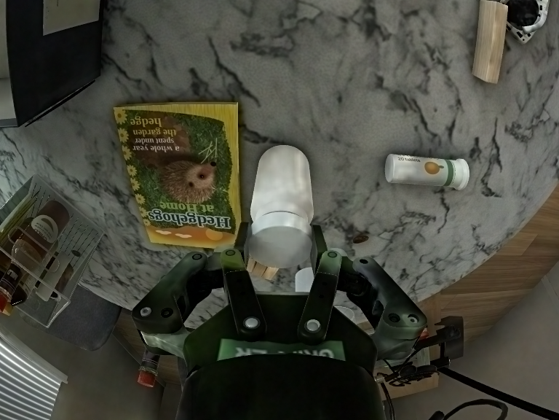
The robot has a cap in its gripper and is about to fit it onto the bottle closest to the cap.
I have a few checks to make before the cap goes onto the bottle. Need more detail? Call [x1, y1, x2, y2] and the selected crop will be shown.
[210, 190, 320, 300]
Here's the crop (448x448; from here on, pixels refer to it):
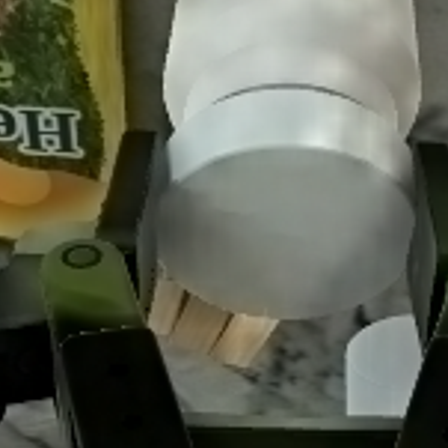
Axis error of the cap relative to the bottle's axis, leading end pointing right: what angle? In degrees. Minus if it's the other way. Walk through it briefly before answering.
Leading end at (286, 185)
10 mm back along its center line: (286, 227)
If it were straight, that would be at (284, 226)
The difference has a component of 1.5 px right
At about 5.77 px/mm, that's 1.5 / 5.77 = 0.3 mm
Its tail end leans asin(0.3 / 10) = 2° that way, so its leading end points left
So: -2
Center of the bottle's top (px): (288, 167)
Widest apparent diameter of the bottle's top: 221 px
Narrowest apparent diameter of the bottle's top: 158 px
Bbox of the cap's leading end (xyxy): [156, 88, 417, 267]
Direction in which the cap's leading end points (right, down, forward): [0.01, -0.67, 0.74]
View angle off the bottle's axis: 45°
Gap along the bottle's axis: 7.0 mm
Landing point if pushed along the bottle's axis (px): (287, 158)
